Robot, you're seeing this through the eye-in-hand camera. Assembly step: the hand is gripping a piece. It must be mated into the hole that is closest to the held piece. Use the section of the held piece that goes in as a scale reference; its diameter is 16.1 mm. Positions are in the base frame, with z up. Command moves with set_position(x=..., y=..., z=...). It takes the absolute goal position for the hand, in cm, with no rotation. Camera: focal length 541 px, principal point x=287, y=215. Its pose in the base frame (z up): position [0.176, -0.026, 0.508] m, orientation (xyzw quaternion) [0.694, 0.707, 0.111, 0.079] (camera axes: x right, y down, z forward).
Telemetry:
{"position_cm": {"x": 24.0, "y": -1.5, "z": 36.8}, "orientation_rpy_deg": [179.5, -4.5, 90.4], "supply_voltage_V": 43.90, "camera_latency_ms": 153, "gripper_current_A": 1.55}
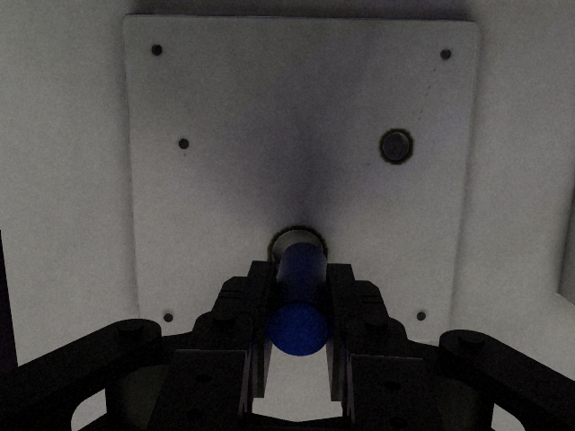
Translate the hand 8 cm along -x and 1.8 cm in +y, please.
set_position(x=16.0, y=0.3, z=36.8)
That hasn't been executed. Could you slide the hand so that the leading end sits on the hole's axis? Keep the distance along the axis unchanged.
set_position(x=23.8, y=-1.7, z=36.8)
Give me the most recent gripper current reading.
1.55 A
